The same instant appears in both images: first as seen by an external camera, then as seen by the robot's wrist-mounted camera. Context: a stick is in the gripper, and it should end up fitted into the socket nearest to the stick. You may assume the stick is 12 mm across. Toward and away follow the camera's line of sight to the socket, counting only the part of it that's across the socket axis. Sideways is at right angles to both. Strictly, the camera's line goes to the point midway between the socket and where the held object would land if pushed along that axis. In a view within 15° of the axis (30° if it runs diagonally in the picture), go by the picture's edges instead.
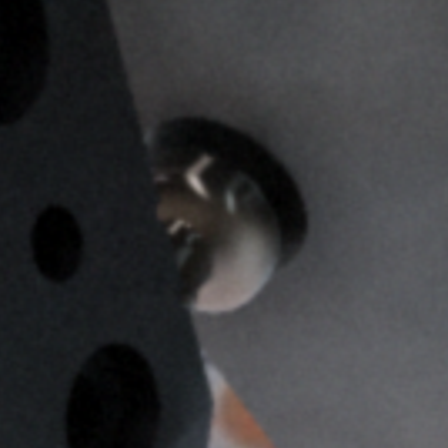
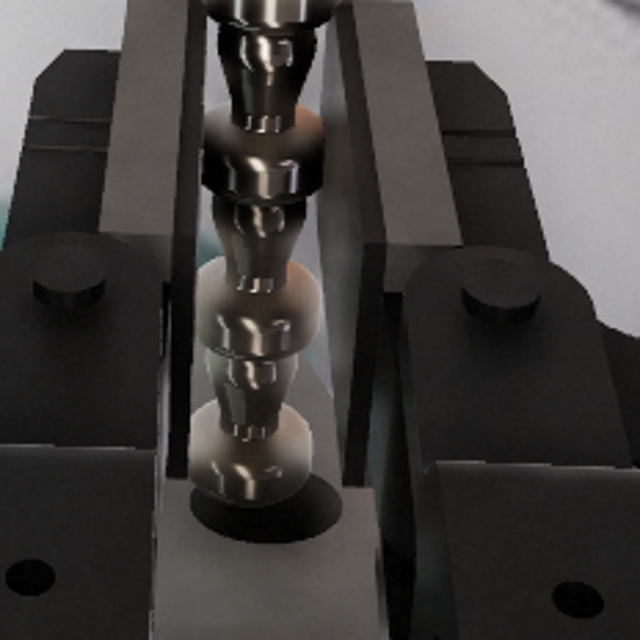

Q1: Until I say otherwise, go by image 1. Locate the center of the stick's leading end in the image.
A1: (216,213)
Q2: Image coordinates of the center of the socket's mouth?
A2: (222,199)
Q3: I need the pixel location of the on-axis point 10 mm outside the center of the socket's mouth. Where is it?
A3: (167,278)
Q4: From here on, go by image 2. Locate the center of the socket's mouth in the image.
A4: (266,502)
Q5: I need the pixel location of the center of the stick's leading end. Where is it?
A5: (246,474)
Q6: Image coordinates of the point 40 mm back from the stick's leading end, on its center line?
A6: (264,90)
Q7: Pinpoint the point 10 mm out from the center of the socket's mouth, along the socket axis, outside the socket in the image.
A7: (268,408)
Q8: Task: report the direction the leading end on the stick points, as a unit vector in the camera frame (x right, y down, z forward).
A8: [-0.01, 0.90, 0.44]
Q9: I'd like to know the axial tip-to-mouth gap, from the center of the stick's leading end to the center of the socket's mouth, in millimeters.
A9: 3.9 mm
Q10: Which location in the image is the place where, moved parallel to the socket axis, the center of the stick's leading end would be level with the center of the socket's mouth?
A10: (245,510)
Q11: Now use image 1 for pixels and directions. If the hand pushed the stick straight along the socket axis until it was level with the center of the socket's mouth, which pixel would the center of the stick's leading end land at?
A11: (236,183)
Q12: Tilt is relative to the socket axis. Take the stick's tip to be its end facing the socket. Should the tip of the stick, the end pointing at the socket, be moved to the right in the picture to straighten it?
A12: No
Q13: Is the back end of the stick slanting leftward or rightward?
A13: It slants leftward.
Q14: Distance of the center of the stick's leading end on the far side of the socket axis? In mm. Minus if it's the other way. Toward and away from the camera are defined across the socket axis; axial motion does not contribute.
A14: -2.5
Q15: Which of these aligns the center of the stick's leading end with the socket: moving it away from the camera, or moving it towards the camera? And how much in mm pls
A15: Away, 2.5 mm
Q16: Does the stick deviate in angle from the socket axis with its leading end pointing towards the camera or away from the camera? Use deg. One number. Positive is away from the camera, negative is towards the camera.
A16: 4
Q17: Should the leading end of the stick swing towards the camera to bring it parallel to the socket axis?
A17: Yes
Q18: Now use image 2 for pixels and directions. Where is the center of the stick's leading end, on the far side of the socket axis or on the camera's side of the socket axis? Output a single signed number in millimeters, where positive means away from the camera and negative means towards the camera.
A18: -1.6
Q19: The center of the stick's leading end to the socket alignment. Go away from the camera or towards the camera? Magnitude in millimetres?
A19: Away, 1.6 mm
